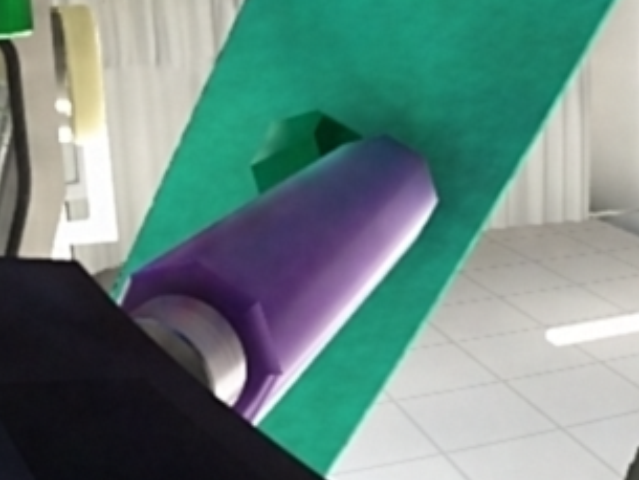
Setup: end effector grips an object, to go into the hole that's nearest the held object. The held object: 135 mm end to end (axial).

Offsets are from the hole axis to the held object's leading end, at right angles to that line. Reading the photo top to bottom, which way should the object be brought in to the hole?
Toward the top
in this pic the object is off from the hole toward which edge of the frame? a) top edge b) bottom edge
b
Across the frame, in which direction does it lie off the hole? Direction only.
right
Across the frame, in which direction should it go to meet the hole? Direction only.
left
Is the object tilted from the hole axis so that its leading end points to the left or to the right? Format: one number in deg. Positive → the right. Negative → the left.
0
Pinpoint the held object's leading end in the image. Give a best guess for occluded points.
[382, 189]
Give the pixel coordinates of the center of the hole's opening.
[312, 175]
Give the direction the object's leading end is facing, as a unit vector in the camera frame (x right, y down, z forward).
[0.38, -0.29, 0.88]
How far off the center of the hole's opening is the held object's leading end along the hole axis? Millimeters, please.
3 mm
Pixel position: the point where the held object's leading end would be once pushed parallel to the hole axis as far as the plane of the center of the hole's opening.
[386, 185]
